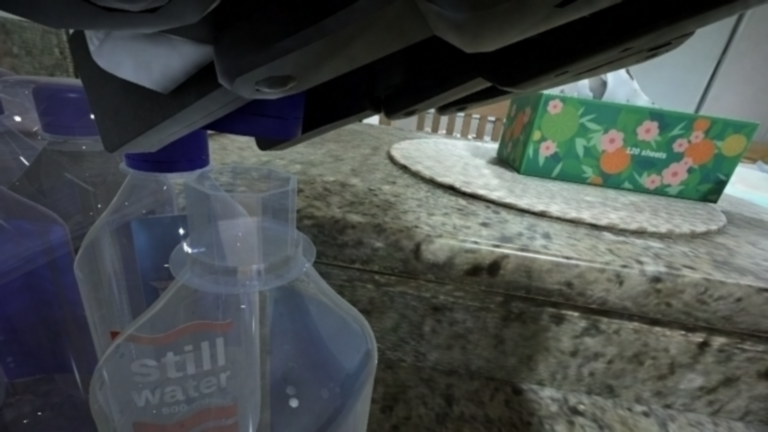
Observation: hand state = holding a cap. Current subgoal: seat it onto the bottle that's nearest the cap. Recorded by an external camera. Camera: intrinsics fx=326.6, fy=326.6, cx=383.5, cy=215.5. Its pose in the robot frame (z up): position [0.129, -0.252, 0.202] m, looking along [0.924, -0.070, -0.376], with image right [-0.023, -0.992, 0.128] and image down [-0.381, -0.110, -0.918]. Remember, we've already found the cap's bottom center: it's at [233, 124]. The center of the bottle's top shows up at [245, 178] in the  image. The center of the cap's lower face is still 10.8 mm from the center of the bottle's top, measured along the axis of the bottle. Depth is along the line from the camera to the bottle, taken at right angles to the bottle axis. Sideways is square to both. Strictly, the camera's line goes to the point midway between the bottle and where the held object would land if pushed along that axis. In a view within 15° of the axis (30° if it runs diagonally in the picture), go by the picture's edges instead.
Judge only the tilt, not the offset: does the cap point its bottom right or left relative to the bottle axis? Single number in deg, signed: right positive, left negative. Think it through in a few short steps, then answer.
Bottom at [233, 124]
10 mm back along its center line: [235, 77]
If it were straight, that would be at [231, 76]
The difference has a component of 4.8 px right
At about 5.23 px/mm, that's 4.8 / 5.23 = 0.9 mm
Its rear end leans asin(0.9 / 10) = 5° that way, so its bottom points left
Final answer: -5
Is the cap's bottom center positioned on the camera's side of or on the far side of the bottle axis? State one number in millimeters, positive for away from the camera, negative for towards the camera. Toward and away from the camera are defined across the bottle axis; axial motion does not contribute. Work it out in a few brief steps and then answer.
Bottom at [233, 124], bottle at [245, 178]
Gap along the axis ≈ 10.8 mm
Pushed straight on, it lands at [235, 171]
Its miss has a component of 6.2 px away from the camera
Scale that way ≈ 1.26 px/mm
Offset = 6.2 / 1.26 = 4.9 mm
Final answer: +4.9
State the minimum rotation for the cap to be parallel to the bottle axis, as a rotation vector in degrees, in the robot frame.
[-4, -4, 0]
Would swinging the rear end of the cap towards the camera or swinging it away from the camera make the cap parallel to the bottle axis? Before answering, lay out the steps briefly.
If it were straight, the cap would be seen about 81° from end-on
It's seen about 83° from end-on
Its rear end leans 83 - 81 = 2° away from the camera, so its bottom points towards the camera
Final answer: towards
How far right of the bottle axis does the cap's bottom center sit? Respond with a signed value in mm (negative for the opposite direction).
-2.1
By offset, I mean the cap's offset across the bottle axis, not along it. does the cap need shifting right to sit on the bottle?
yes
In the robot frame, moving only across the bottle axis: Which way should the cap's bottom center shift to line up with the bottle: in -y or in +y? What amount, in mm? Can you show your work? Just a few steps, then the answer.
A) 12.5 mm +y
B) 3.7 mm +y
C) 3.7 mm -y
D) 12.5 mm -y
Move right ≈ 2.1 mm, along [0.36, -0.93, 0.00]
Move away from the camera ≈ -4.9 mm, along [0.93, 0.36, 0.00]
y: 2.1 × -0.93 + -4.9 × 0.36 = -3.7 mm
Final answer: C
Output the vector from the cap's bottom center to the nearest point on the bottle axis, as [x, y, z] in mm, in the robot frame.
[-3.8, -3.7, 0.0]
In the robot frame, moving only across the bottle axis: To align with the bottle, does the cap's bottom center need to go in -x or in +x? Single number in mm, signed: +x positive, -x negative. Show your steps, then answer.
Move right ≈ 2.1 mm, along [0.36, -0.93, 0.00]
Move away from the camera ≈ -4.9 mm, along [0.93, 0.36, 0.00]
x: 2.1 × 0.36 + -4.9 × 0.93 = -3.8 mm
Final answer: -3.8
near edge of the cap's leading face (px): [232, 134]
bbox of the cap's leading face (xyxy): [153, 111, 300, 139]
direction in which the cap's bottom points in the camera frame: [-0.20, 0.93, 0.30]
